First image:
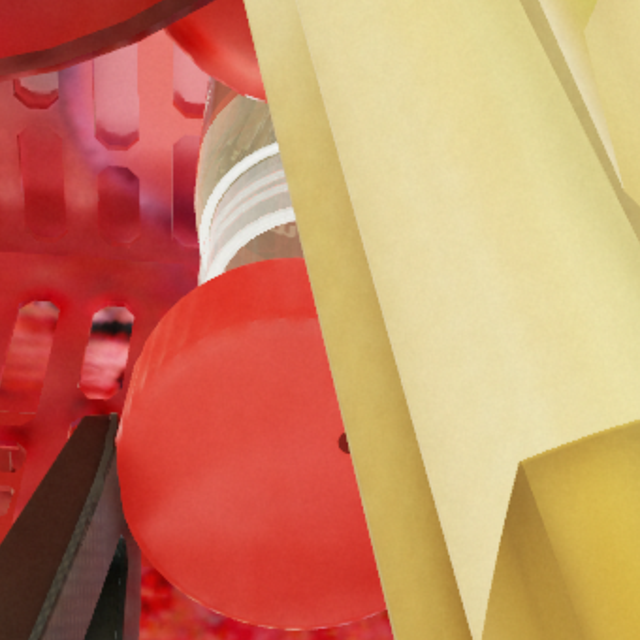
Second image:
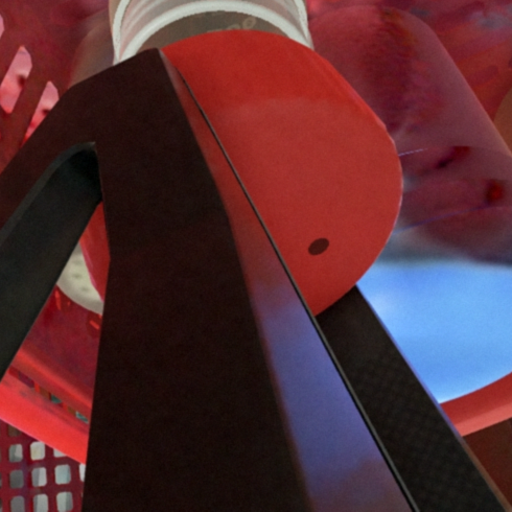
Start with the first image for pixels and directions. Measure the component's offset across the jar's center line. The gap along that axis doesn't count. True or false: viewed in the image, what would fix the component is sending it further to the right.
True
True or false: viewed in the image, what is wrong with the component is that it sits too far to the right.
False
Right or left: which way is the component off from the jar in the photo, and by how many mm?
Left, 3.5 mm
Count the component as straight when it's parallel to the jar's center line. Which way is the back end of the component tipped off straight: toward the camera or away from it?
The back end is tipped toward the camera.
